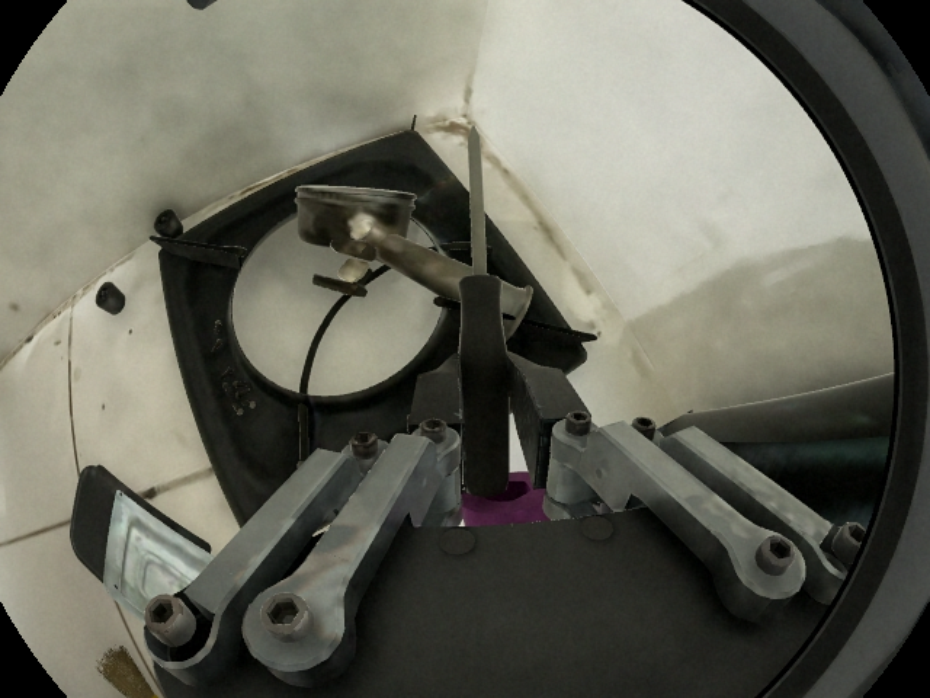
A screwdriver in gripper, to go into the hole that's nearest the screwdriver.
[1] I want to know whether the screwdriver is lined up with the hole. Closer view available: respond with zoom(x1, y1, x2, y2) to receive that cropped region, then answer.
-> zoom(320, 290, 590, 560)
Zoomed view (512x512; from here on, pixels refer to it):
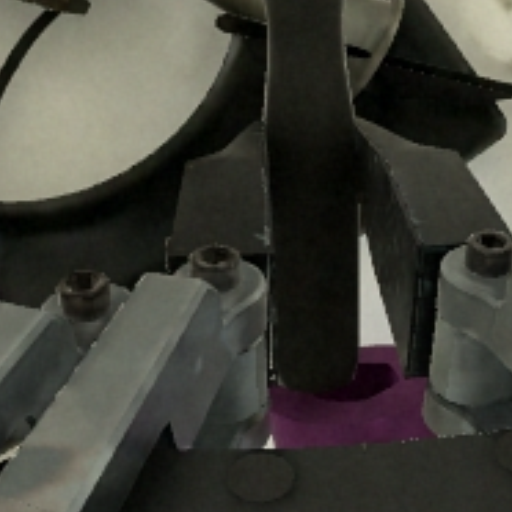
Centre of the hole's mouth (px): (354, 380)
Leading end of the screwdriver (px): (314, 381)
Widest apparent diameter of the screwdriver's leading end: 81 px
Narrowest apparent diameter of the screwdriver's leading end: 34 px
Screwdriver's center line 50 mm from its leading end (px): (309, 137)
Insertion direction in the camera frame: [0.17, 0.98, 0.04]
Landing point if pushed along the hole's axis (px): (316, 393)
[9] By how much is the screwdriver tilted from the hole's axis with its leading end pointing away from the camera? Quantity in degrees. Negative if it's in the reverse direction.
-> +0.8
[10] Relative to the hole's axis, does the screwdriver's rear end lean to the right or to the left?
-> Right
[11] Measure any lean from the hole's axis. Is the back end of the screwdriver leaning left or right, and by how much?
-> Right, 7.9°
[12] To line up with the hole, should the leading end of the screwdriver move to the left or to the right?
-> Right
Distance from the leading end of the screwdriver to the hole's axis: 8.6 mm
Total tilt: 8.0°
